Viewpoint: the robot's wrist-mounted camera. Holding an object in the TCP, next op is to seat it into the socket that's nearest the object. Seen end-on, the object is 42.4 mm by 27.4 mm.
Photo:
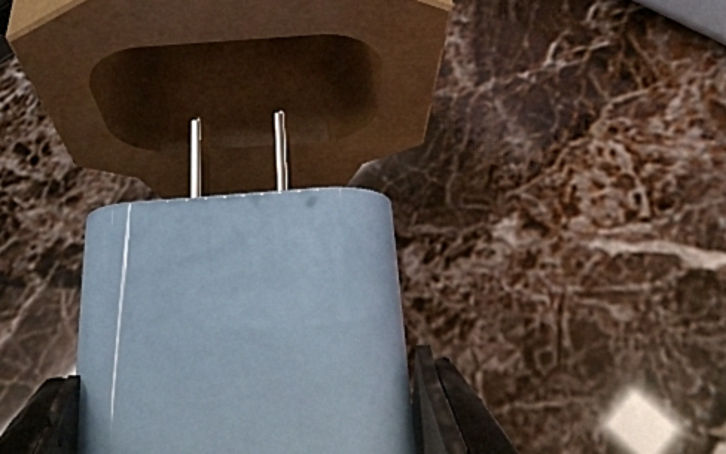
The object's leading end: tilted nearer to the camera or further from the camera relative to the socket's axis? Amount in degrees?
Nearer, 11 degrees
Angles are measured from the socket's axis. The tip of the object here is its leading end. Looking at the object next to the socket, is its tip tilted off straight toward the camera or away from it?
Its tip is tilted off toward the camera.
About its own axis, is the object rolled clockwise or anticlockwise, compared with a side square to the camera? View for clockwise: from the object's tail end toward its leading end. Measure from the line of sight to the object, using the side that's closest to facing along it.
Anticlockwise
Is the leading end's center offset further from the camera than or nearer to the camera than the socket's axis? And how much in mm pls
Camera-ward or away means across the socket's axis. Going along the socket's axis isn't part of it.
Further, 2 mm
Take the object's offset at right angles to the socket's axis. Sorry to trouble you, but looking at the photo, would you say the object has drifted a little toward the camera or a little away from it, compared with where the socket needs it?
away
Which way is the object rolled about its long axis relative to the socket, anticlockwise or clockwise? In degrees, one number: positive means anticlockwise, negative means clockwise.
7
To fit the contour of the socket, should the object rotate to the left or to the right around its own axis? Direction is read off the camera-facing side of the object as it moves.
Right
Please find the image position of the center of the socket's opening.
(238, 99)
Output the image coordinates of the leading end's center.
(241, 118)
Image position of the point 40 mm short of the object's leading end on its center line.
(246, 400)
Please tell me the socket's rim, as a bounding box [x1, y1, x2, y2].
[89, 34, 381, 151]
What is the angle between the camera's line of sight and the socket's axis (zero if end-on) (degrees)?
55 degrees
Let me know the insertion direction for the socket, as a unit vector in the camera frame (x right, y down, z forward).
[-0.03, -0.82, 0.57]
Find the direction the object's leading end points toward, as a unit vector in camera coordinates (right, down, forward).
[-0.03, -0.91, 0.41]
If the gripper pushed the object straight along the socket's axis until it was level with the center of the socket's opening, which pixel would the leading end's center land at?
(240, 105)
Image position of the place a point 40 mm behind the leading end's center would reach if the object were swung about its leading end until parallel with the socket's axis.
(247, 391)
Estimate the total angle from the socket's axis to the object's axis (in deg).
11 degrees
